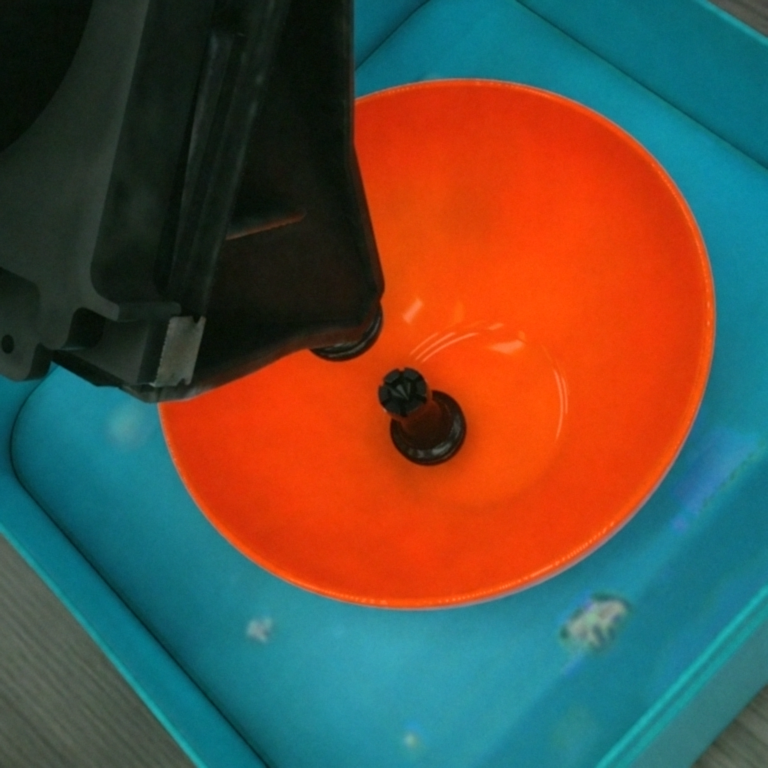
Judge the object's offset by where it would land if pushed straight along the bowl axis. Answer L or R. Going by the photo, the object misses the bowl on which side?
L
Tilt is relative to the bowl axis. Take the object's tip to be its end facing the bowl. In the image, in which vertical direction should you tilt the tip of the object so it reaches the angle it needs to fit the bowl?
Up
